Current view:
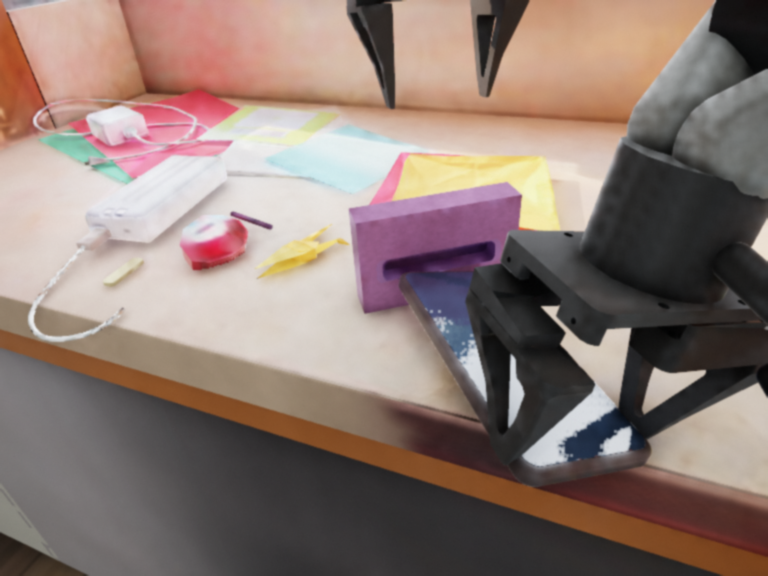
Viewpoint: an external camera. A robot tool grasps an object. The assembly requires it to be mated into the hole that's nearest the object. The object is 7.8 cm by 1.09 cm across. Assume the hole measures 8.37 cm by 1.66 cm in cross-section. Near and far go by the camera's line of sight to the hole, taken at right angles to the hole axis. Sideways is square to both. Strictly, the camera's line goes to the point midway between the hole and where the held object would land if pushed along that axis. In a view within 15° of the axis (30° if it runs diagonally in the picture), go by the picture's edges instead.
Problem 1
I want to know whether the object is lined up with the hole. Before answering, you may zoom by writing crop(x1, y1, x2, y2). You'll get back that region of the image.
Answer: crop(300, 180, 640, 520)
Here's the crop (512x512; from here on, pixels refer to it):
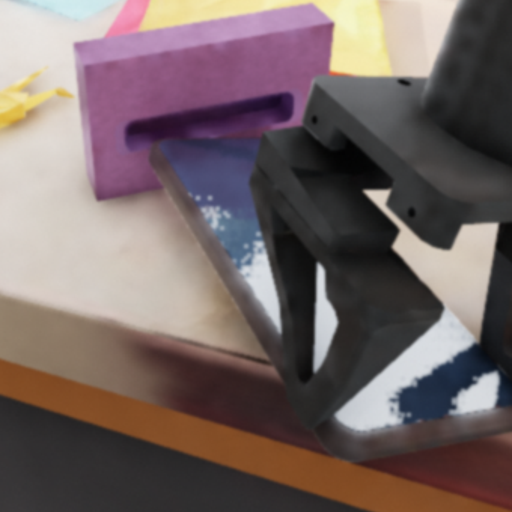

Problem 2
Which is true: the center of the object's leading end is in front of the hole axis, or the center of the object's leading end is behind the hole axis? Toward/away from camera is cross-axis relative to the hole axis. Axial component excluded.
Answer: behind

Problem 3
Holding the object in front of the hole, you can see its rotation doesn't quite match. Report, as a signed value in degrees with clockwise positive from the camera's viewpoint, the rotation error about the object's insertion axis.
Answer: +14 degrees

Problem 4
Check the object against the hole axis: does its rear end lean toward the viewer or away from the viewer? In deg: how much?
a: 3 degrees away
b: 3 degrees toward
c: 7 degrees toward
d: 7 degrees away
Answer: a

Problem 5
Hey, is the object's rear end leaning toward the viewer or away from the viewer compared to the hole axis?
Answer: away

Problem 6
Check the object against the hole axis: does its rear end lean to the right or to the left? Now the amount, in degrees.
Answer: 3 degrees right

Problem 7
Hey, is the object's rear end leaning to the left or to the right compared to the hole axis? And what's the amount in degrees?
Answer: 3 degrees right

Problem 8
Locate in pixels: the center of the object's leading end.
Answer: (219, 144)

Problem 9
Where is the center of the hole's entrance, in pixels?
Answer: (210, 121)

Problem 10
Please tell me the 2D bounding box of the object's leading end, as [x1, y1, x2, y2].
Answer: [150, 135, 284, 154]

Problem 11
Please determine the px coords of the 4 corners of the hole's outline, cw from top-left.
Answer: (123, 122), (294, 90), (292, 120), (125, 152)

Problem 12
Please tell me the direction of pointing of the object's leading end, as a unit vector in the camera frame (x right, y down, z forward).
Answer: [-0.32, -0.55, 0.77]

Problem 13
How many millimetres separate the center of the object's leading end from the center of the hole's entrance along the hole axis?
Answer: 5 mm

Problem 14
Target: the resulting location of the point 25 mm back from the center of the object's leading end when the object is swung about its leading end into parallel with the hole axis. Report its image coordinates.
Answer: (239, 173)

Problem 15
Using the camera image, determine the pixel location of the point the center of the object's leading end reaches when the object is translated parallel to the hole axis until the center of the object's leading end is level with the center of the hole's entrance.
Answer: (216, 139)
